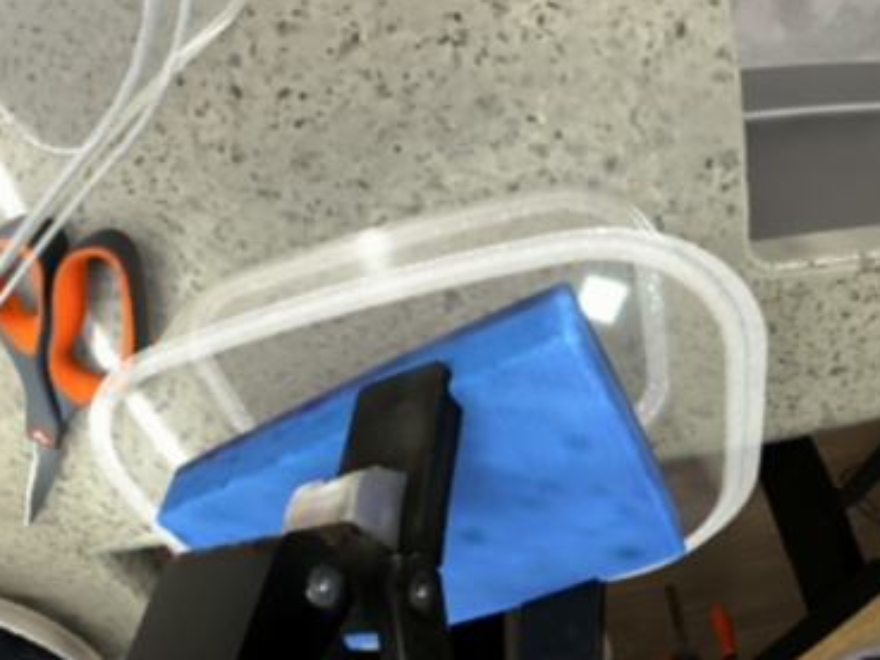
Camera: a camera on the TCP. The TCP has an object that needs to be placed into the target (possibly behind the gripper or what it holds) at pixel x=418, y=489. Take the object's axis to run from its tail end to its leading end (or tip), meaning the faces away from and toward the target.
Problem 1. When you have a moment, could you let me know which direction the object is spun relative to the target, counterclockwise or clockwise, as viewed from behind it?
Counterclockwise
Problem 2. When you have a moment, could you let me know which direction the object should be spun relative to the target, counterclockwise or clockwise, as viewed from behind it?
Clockwise
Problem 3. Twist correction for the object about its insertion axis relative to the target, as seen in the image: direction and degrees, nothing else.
clockwise 14°
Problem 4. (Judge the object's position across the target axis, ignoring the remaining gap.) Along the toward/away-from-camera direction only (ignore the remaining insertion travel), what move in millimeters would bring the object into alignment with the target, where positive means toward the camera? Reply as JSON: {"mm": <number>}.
{"mm": -17}
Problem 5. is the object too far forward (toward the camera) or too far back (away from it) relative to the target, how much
too far forward, 17 mm
